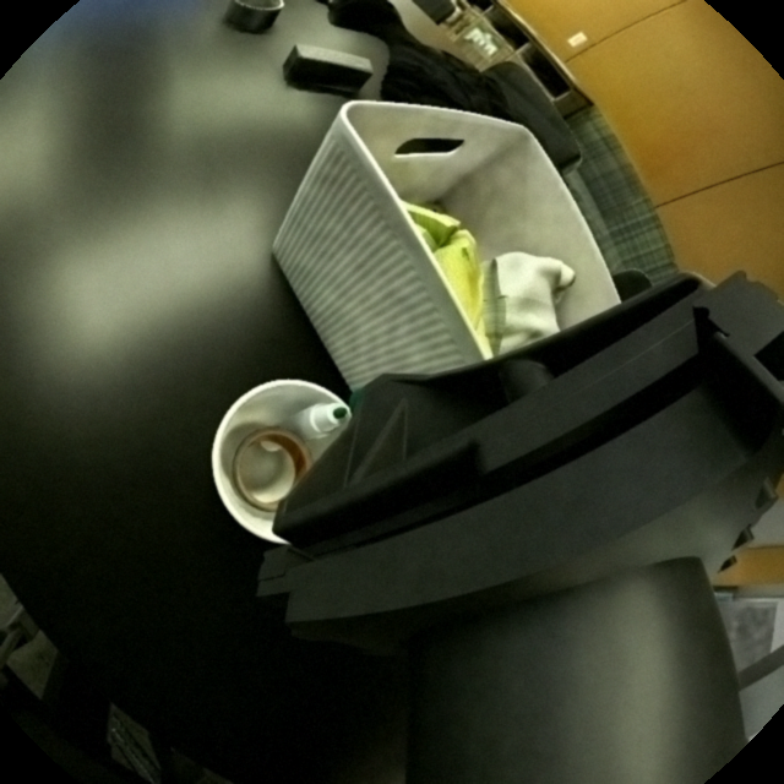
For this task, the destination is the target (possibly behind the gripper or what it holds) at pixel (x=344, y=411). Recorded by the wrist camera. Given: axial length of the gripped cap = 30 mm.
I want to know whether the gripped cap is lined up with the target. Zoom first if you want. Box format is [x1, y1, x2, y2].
[290, 350, 420, 480]
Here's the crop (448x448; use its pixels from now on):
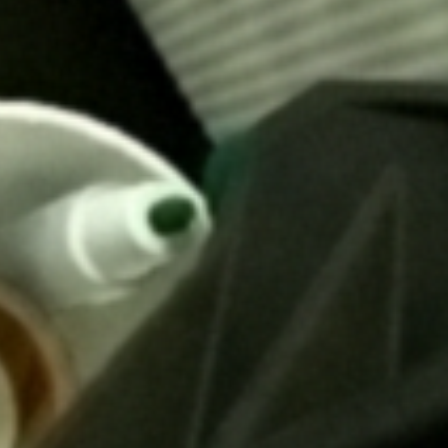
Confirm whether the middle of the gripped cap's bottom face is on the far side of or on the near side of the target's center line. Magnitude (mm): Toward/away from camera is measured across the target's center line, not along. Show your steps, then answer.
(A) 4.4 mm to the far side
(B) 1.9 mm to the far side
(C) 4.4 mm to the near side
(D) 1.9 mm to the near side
Leading end at (251, 194), target at (187, 210)
Gap along the axis ≈ 10.6 mm
Pushed straight on, it lands at (213, 202)
Its miss has a component of 27.5 px to the far side
Scale that way ≈ 6.32 px/mm
Offset = 27.5 / 6.32 = 4.4 mm
So: A
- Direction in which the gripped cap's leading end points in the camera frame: [-0.69, 0.18, 0.70]
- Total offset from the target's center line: 4.4 mm
